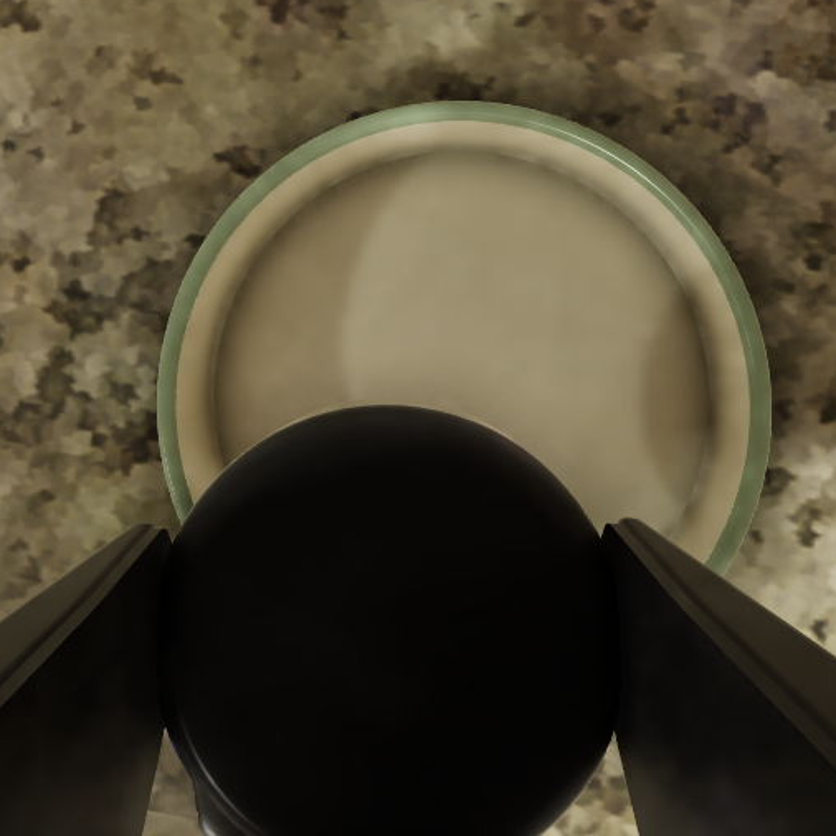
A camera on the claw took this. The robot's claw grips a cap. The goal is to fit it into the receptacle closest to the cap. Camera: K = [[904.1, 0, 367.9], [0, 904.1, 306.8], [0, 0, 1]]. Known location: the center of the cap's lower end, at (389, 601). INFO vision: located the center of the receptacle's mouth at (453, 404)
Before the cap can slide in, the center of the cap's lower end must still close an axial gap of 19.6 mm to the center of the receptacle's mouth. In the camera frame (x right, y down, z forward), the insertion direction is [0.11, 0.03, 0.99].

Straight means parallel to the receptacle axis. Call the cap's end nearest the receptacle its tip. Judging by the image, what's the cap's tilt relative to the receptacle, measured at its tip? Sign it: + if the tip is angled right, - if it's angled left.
-4°
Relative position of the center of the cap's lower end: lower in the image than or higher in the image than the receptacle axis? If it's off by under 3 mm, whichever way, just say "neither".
lower
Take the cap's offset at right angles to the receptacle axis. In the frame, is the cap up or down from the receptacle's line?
It's down from the line in the frame.
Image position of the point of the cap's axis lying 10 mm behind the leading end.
(387, 635)
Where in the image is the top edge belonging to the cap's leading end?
(389, 396)
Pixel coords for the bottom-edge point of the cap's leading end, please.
(389, 810)
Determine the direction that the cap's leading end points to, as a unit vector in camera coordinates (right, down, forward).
[0.04, 0.03, 1.00]
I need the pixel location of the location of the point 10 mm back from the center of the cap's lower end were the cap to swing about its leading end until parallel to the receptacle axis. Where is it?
(379, 635)
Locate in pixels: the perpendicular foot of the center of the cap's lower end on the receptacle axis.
(450, 420)
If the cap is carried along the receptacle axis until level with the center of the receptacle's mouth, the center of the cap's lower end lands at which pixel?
(402, 553)
